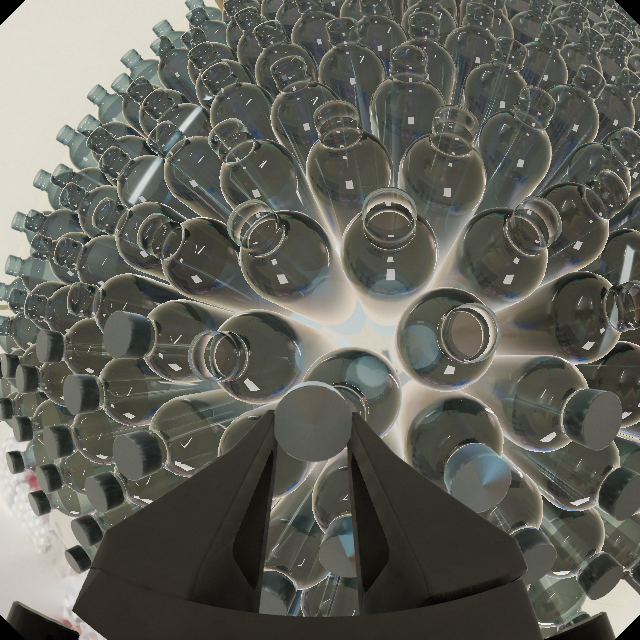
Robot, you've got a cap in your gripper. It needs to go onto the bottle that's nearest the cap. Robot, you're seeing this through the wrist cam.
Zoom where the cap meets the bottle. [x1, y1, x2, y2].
[220, 340, 380, 500]
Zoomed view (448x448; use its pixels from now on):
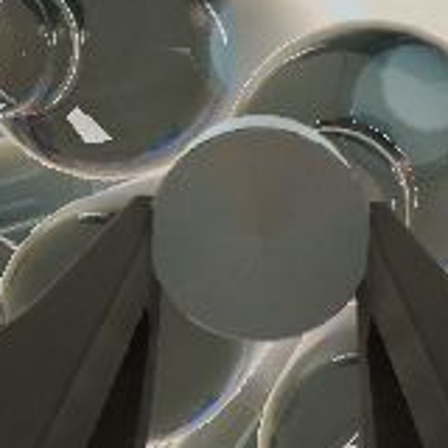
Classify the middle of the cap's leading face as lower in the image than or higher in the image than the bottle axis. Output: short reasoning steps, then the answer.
Leading end at [260, 211], bottle at [319, 218]
Gap along the axis ≈ 6.3 mm
Pushed straight on, it lands at [270, 203]
Its miss has a component of 12.8 px toward the top of the picture
Scale that way ≈ 6.51 px/mm
Offset = 12.8 / 6.51 = 2.0 mm
Answer: higher
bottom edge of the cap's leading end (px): [261, 304]
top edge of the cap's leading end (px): [260, 114]
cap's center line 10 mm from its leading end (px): [260, 226]
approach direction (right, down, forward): [0.22, 0.11, 0.97]
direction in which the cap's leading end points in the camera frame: [-0.02, 0.12, 0.99]
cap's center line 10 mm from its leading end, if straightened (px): [242, 226]
